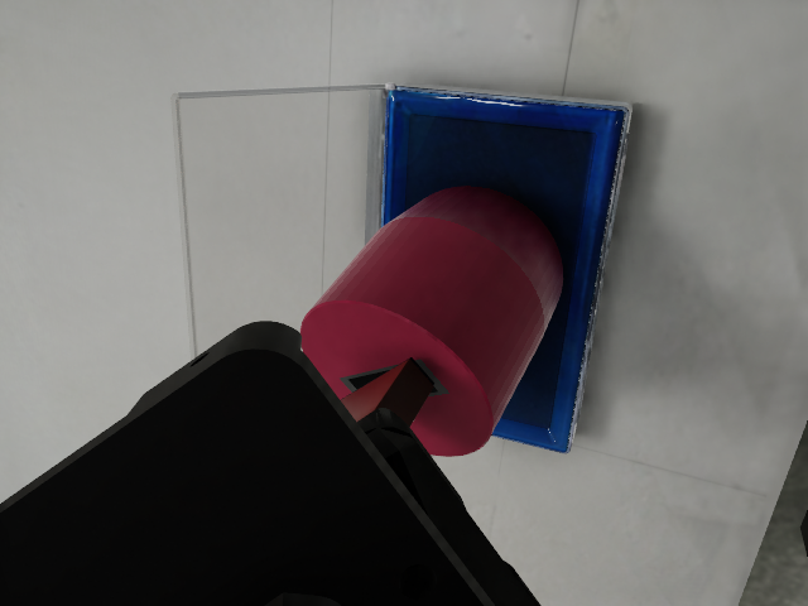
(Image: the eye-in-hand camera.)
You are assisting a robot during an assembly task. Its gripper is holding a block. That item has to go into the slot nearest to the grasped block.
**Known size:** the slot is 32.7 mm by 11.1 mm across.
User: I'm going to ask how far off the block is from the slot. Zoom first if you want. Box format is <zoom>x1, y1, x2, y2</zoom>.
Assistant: <zoom>280, 240, 500, 460</zoom>
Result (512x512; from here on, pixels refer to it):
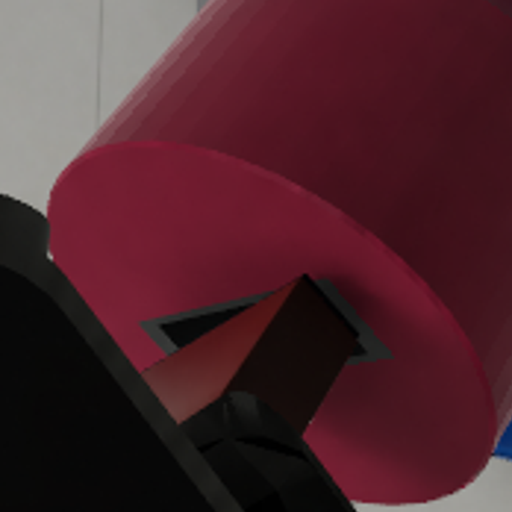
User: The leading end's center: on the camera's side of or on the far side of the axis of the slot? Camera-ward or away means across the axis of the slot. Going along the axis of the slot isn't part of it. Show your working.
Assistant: Leading end at (246, 353), slot at (257, 338)
Gap along the axis ≈ 6.9 mm
Pushed straight in, it lands at (273, 312)
Its miss has a component of 30.4 px towards the camera
Scale that way ≈ 4.06 px/mm
Offset = 30.4 / 4.06 = 7.5 mm
Answer: camera's side
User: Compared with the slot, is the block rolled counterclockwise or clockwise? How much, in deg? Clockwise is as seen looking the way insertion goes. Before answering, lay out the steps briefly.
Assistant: Across its leading end, its midline runs from (218, 322) to (273, 384)
Matched to the slot, that would run from (222, 320) to (269, 385)
So it's rolled about 7° counterclockwise
Answer: counterclockwise, 7°
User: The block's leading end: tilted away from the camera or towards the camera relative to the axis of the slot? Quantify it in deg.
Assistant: away, 16°
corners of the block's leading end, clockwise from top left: (138, 370), (306, 269), (363, 334), (191, 428)
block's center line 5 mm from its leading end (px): (229, 378)
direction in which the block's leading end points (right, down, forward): [0.38, -0.49, 0.79]
